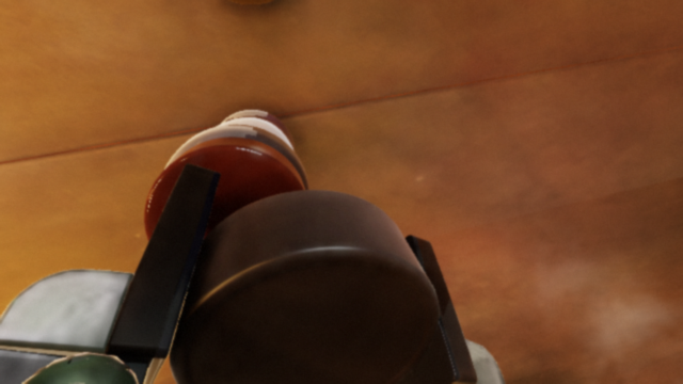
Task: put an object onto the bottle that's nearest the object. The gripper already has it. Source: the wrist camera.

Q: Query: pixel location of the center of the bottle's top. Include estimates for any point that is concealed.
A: [230, 226]

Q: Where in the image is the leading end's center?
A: [304, 280]

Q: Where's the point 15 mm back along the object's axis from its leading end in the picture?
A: [313, 336]

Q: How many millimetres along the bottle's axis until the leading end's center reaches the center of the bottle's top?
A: 13 mm

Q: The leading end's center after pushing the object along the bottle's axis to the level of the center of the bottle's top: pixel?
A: [300, 252]

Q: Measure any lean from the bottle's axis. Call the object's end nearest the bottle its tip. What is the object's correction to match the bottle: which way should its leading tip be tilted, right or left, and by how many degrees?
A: Right, 3 degrees

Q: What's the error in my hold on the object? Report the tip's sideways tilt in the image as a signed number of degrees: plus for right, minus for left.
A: -3°

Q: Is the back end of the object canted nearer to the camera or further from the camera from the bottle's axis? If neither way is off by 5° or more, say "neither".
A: Further

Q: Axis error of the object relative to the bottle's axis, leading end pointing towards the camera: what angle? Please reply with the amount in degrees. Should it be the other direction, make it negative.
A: 12

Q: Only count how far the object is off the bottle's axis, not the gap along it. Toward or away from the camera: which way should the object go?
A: Toward the camera

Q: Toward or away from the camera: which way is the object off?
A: Away from the camera

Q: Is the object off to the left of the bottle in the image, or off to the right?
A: It's off to the right.

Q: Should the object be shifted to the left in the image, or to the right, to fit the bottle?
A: It should be shifted to the left.
